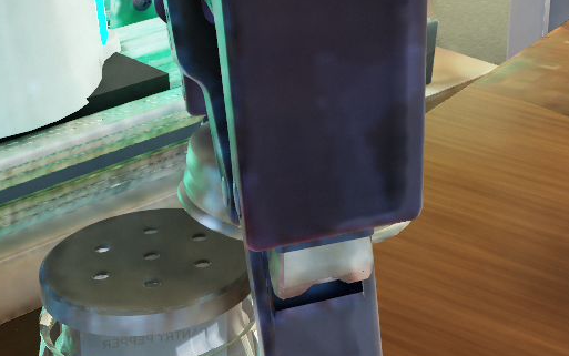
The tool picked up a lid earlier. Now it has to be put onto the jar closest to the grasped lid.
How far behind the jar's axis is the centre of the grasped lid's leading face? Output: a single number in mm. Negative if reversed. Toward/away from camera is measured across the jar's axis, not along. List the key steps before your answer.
Leading end at [296, 201], jar at [152, 254]
Gap along the axis ≈ 5.7 mm
Pushed straight on, it lands at [297, 226]
Its miss has a component of 20.8 px away from the viewer
Scale that way ≈ 2.43 px/mm
Offset = 20.8 / 2.43 = 8.6 mm
Answer: 8.6
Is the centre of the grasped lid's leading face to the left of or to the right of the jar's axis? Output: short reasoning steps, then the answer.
Leading end at [296, 201], jar at [152, 254]
Gap along the axis ≈ 5.7 mm
Pushed straight on, it lands at [297, 226]
Its miss has a component of 146.1 px to the right
Scale that way ≈ 5.16 px/mm
Offset = 146.1 / 5.16 = 28.3 mm
Answer: right
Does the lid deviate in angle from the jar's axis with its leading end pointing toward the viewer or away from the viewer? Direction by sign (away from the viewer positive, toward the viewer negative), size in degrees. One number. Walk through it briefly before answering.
If it were straight, the lid would be seen about 64° from end-on
It's seen about 68° from end-on
Its back end leans 68 - 64 = 4° away from the viewer, so its leading end points toward the viewer
Answer: -4
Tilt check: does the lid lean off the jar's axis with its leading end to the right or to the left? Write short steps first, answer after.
Leading end at [296, 201]
10 mm back along its center line: [302, 153]
If it were straight, that would be at [295, 154]
The difference has a component of 7.3 px to the right
At about 5.18 px/mm, that's 7.3 / 5.18 = 1.4 mm
Its back end leans asin(1.4 / 10) = 8° that way, so its leading end points to the left
Answer: left
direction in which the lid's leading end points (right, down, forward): [-0.11, 0.93, 0.35]
